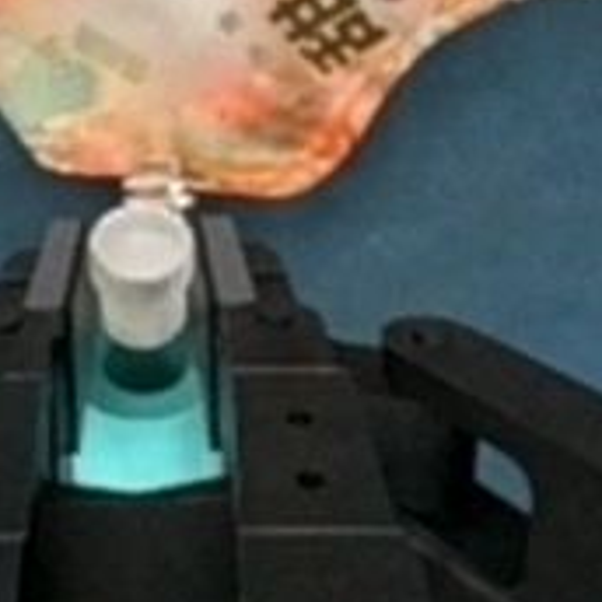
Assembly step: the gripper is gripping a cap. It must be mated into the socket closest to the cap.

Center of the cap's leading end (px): [143, 314]
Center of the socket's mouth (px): [145, 363]
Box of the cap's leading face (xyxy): [102, 281, 185, 349]
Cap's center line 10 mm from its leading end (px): [142, 277]
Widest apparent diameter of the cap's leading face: 83 px
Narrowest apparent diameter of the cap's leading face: 68 px
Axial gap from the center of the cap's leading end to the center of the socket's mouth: 8.3 mm
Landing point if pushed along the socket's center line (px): [144, 351]
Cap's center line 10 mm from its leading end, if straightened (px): [142, 268]
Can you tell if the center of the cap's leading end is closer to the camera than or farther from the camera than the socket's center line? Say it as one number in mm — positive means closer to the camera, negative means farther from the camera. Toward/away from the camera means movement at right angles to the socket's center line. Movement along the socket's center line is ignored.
-3.1
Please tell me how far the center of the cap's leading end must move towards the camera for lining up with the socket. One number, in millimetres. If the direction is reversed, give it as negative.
3.1
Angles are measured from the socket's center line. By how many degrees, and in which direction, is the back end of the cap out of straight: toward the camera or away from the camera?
13°, toward the camera
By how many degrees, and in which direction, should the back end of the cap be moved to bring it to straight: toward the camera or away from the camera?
13°, away from the camera
